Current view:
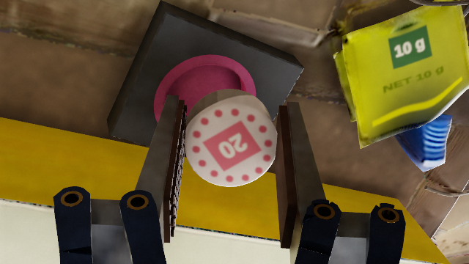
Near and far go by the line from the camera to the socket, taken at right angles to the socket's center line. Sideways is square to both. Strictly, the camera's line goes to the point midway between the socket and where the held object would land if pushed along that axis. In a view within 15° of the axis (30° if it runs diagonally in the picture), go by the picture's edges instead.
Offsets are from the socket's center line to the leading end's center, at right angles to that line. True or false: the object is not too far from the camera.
False
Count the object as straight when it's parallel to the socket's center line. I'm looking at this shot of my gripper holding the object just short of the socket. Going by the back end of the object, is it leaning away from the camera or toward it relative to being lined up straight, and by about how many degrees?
Toward the camera, 13°
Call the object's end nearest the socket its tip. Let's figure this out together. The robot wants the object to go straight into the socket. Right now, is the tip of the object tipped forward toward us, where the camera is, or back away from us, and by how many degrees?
Back away from us, 13 degrees.
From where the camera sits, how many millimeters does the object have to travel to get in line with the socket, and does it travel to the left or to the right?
4 mm, to the left
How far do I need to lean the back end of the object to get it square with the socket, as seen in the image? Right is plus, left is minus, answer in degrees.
6°
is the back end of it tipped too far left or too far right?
left
